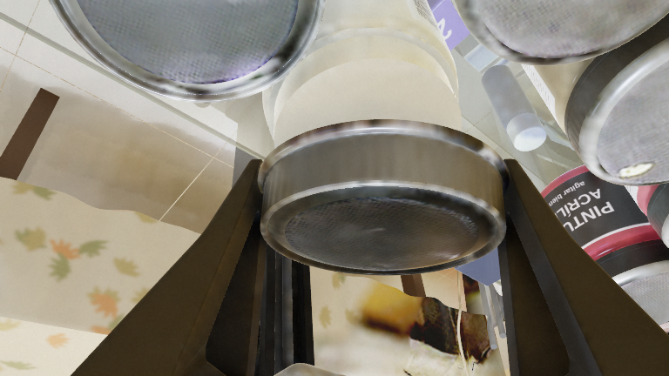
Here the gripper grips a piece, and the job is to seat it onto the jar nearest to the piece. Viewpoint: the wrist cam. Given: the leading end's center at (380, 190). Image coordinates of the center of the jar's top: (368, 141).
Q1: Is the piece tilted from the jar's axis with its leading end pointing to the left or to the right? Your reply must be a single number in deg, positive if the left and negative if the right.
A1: -10
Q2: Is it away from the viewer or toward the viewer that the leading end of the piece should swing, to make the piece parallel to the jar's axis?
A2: away
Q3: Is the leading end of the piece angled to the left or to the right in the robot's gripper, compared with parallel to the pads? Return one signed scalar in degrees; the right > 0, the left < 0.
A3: 0
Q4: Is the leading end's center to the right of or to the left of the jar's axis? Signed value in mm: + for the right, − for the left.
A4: 1
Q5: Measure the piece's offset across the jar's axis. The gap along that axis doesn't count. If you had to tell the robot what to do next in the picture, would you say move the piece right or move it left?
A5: I'd say move it left.
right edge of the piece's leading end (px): (507, 185)
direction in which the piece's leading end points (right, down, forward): [0.04, -0.89, 0.46]
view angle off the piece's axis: 63 deg
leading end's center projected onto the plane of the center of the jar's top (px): (370, 138)
